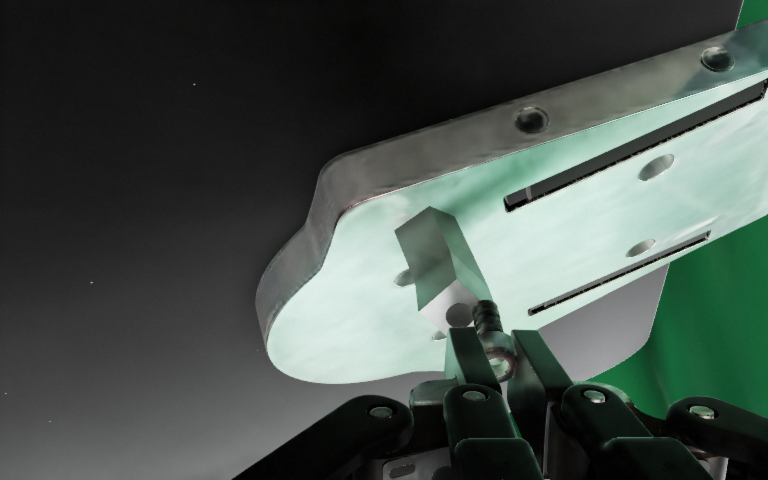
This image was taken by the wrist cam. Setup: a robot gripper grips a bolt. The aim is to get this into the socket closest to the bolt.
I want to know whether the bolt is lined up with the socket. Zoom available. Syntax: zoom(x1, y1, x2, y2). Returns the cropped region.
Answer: zoom(430, 260, 570, 400)
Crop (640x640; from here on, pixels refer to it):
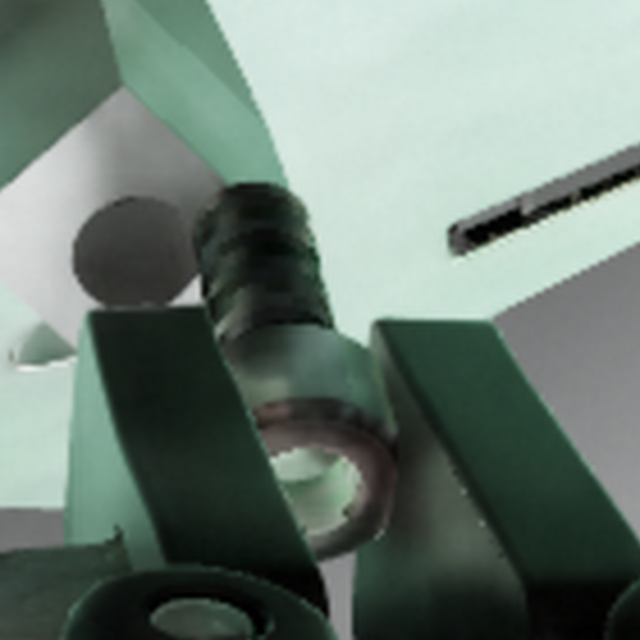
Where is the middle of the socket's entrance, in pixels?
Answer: [136, 255]
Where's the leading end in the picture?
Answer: [251, 230]
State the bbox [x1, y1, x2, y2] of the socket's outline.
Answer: [70, 197, 202, 311]
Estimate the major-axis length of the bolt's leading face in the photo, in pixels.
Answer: 122 px
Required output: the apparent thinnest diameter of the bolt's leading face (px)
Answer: 95 px
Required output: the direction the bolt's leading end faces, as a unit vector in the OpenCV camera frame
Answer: [0.02, -0.51, 0.86]
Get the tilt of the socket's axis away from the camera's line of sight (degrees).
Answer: 30°
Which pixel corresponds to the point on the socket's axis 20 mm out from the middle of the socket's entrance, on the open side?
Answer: [177, 429]
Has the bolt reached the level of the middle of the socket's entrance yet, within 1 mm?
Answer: yes
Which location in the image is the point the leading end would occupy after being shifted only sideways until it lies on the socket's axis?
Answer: [138, 261]
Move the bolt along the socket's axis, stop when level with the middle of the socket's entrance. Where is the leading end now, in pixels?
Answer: [249, 224]
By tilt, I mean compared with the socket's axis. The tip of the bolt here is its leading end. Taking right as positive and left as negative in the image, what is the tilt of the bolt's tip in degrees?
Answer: 3°
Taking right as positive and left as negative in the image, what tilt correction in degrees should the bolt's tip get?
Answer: -3°
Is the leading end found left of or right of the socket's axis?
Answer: right
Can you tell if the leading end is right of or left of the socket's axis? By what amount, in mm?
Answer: right, 7.4 mm
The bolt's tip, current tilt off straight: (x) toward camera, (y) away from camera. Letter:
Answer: x
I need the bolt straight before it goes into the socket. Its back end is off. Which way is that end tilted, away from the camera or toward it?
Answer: Away from the camera.
